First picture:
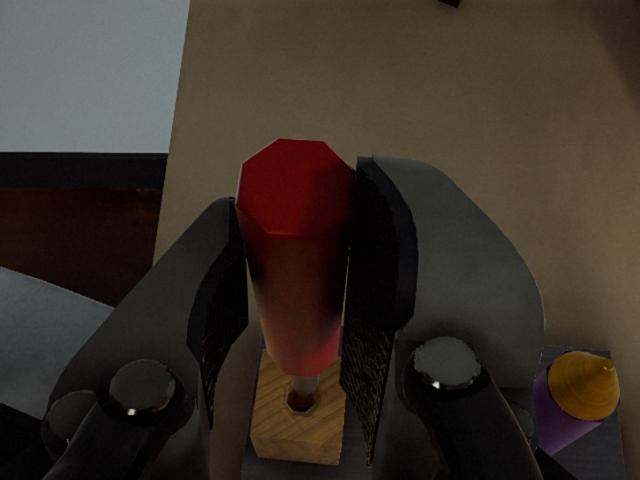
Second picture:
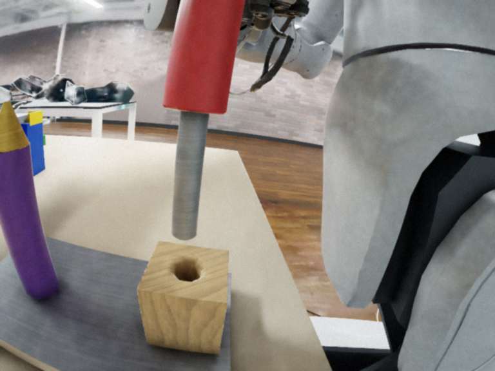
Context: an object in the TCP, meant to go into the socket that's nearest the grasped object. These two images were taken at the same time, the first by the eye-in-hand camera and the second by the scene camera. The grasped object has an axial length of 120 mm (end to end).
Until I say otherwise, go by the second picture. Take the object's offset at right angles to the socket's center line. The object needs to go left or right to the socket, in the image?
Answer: Right

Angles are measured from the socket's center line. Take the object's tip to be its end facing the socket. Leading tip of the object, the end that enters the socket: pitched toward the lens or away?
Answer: Toward the lens

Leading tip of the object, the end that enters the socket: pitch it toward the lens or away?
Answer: Away
